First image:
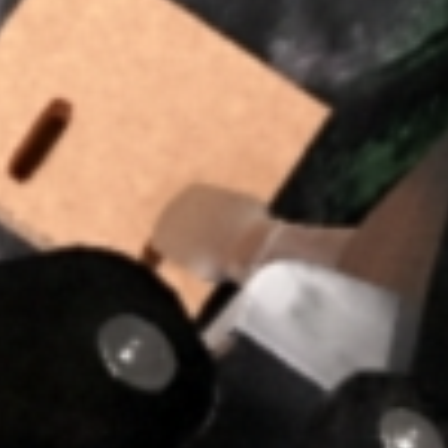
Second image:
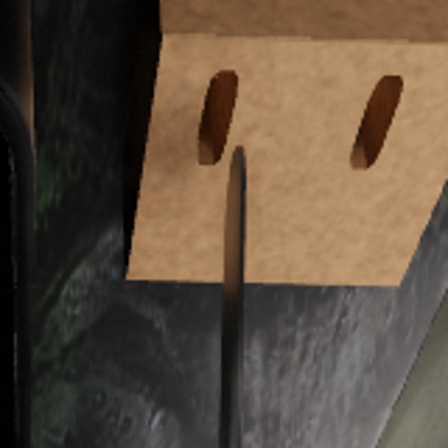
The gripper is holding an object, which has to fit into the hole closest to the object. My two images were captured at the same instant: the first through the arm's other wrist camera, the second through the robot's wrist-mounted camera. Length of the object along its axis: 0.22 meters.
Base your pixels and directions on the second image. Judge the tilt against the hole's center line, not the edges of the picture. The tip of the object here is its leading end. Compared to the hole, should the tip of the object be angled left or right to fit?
Left.
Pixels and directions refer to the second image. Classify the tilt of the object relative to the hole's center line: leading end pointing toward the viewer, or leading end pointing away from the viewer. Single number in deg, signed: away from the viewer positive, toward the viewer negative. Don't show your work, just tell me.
9
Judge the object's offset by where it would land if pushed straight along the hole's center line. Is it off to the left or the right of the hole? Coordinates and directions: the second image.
right
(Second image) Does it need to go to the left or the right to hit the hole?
left
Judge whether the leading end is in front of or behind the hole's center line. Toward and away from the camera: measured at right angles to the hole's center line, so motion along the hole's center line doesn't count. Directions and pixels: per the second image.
behind
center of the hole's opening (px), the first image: [173, 229]
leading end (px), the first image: [166, 211]
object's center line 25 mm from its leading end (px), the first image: [181, 219]
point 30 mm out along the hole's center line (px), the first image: [190, 216]
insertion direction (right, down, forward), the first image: [-0.09, 0.03, 1.00]
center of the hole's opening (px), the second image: [216, 120]
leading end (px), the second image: [235, 160]
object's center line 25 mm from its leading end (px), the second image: [234, 231]
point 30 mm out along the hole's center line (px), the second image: [223, 220]
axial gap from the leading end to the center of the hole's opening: 11.0 mm
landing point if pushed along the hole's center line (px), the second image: [232, 124]
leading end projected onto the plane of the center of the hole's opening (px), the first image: [161, 216]
